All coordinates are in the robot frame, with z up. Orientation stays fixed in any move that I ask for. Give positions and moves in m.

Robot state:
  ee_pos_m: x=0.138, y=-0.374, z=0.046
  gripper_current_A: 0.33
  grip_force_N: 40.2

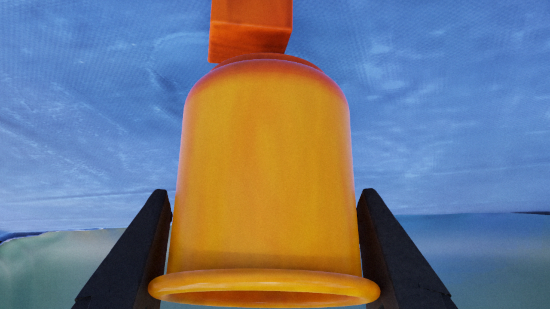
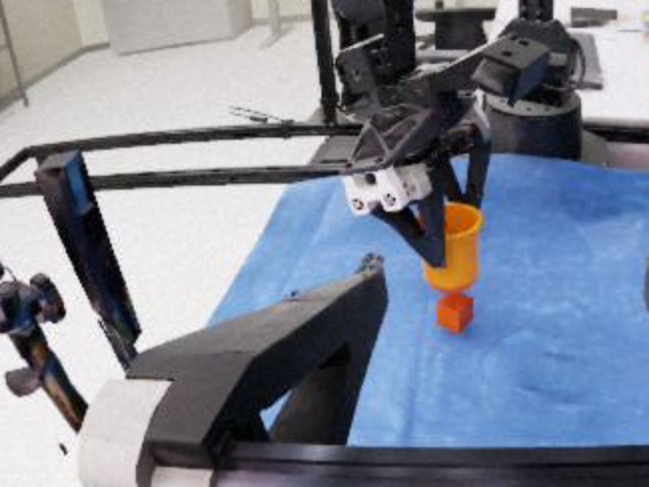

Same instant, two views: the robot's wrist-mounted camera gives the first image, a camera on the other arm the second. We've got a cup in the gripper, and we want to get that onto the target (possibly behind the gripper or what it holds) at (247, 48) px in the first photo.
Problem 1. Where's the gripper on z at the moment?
0.046
